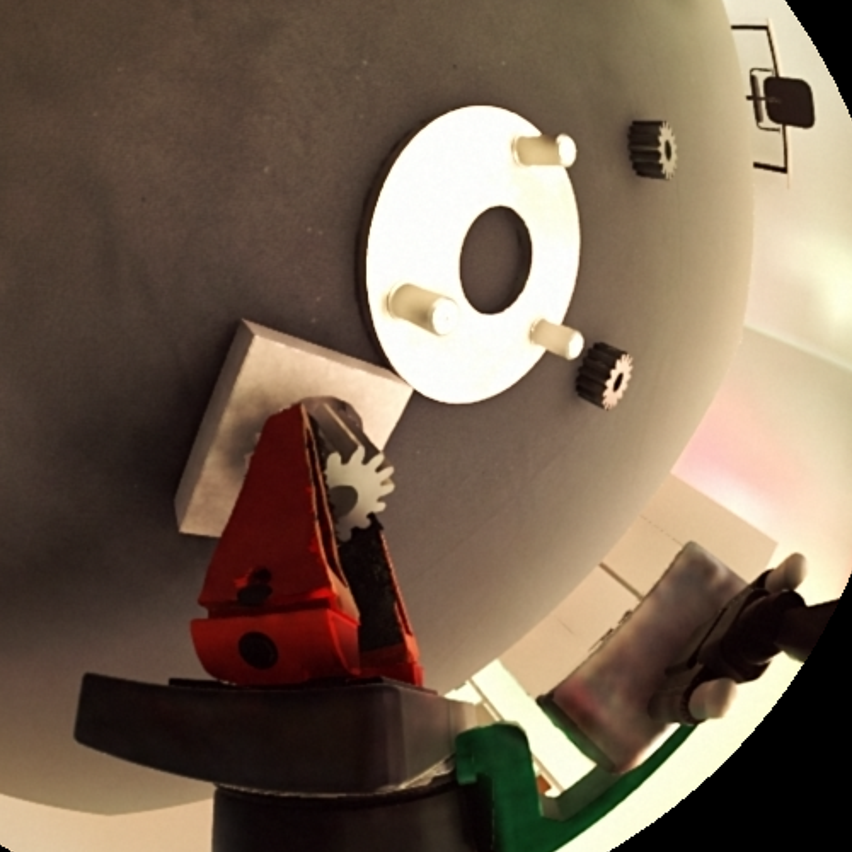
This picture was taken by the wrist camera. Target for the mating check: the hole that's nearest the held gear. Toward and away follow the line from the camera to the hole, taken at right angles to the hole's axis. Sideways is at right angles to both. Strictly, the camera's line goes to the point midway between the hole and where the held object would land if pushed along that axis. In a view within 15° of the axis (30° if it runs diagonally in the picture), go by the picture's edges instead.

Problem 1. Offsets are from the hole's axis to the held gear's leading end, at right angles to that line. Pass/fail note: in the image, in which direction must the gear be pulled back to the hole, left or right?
Right
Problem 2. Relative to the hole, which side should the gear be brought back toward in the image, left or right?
Right
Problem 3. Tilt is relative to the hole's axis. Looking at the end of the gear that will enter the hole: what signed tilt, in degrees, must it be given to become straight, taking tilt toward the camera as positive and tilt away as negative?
-4°
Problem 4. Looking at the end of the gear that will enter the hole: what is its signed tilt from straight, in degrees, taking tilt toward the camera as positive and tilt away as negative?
4°
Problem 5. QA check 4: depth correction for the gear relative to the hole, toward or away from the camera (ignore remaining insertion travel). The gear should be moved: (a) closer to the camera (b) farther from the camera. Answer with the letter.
b
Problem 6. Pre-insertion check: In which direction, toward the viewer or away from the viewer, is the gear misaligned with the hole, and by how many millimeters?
Toward the viewer, 5.5 mm
